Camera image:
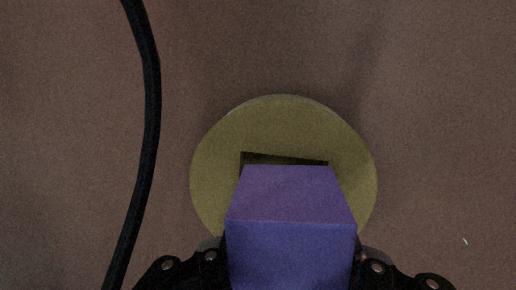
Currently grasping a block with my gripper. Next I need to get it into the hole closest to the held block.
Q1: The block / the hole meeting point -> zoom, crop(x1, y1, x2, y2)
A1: crop(170, 90, 370, 290)
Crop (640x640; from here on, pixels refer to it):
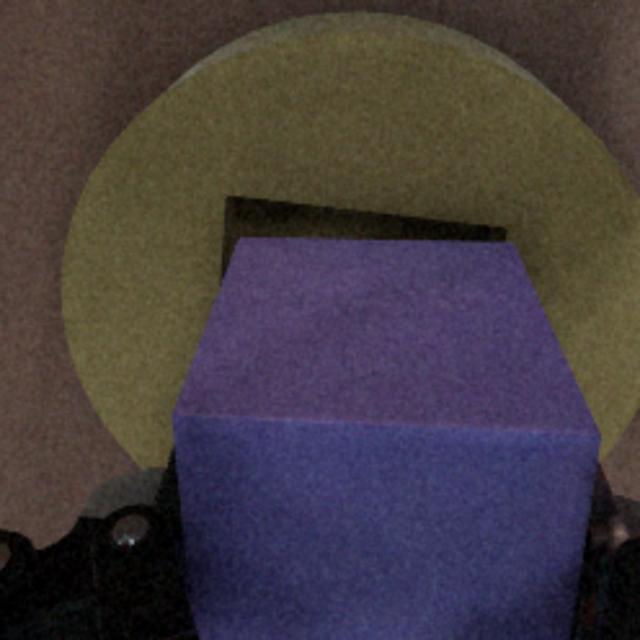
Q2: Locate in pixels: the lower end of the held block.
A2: (371, 355)
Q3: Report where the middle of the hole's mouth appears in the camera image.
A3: (348, 333)
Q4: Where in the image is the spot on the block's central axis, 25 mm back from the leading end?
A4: (373, 428)
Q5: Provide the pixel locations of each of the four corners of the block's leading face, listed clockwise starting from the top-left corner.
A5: (238, 235), (514, 240), (493, 466), (251, 453)
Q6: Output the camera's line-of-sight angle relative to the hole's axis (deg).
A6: 33
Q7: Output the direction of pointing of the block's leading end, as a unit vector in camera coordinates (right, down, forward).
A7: [0.11, -0.35, 0.93]
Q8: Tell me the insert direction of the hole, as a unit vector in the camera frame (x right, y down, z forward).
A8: [0.11, -0.34, 0.93]
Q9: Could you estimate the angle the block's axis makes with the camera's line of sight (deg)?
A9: 35
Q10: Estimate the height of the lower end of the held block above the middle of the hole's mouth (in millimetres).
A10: 9
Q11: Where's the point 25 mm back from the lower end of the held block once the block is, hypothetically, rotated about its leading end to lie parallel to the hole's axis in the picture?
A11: (373, 427)
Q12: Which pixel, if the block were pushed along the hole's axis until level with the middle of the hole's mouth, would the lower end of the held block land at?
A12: (371, 334)
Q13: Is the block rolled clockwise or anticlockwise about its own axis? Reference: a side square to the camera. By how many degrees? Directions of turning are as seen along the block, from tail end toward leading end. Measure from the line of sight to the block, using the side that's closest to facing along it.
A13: 2° clockwise
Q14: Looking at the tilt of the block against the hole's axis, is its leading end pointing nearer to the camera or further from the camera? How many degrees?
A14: 0°
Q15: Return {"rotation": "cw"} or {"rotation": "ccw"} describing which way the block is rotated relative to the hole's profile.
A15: {"rotation": "ccw"}
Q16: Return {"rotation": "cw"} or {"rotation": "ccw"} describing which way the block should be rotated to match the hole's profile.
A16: {"rotation": "cw"}
